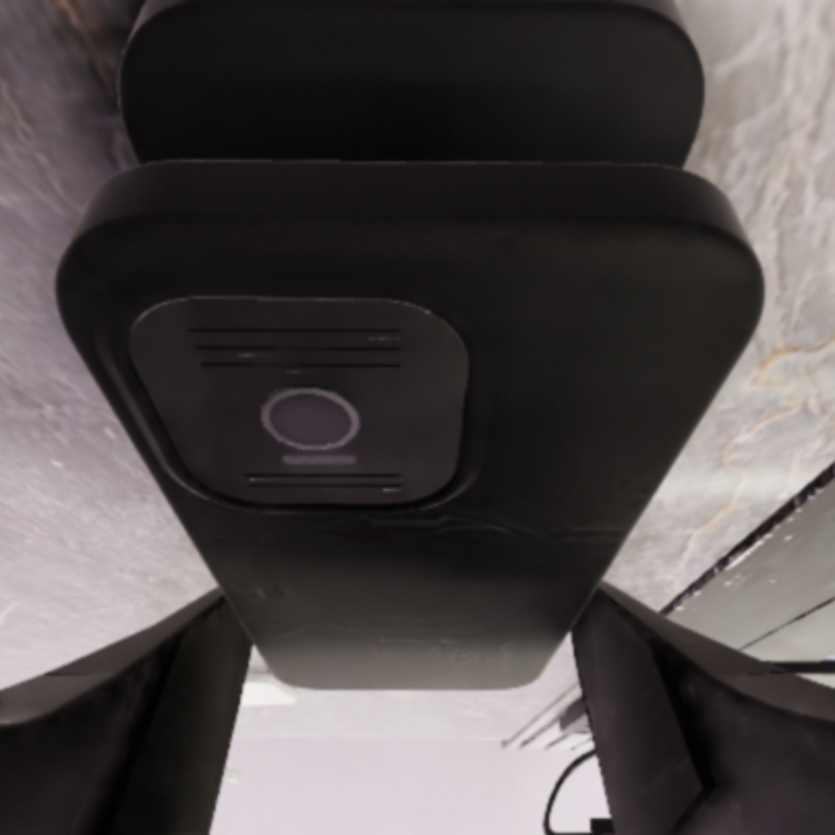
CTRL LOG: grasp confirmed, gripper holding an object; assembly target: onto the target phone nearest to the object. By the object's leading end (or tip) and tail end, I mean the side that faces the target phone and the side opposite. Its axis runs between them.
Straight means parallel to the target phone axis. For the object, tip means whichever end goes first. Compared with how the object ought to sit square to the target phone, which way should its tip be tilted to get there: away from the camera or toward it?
Toward it
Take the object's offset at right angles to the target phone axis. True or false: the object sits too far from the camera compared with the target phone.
True
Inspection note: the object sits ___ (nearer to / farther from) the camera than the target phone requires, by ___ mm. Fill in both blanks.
Farther from, 3 mm
